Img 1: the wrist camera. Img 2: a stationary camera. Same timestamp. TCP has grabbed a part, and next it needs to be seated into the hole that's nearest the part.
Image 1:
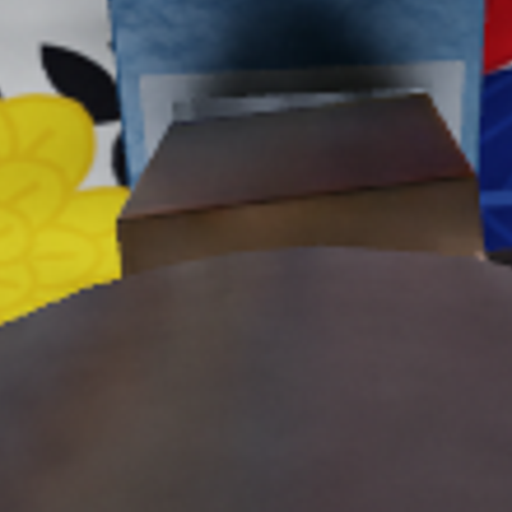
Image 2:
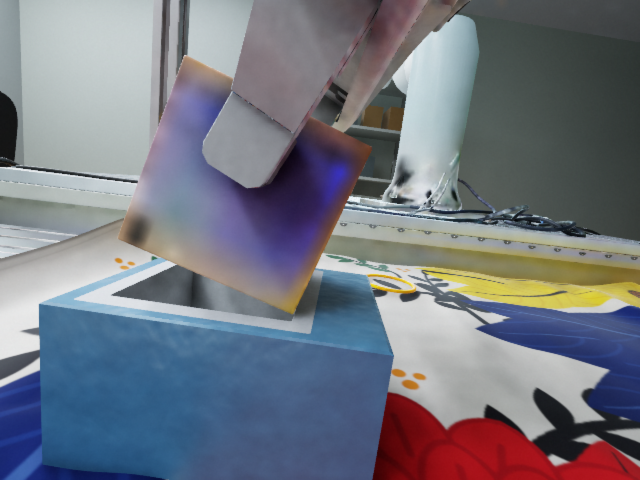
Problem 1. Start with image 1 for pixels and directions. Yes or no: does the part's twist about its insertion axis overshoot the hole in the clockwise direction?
No

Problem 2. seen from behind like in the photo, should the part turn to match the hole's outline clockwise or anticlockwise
clockwise

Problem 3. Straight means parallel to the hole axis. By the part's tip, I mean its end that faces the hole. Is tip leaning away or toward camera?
away
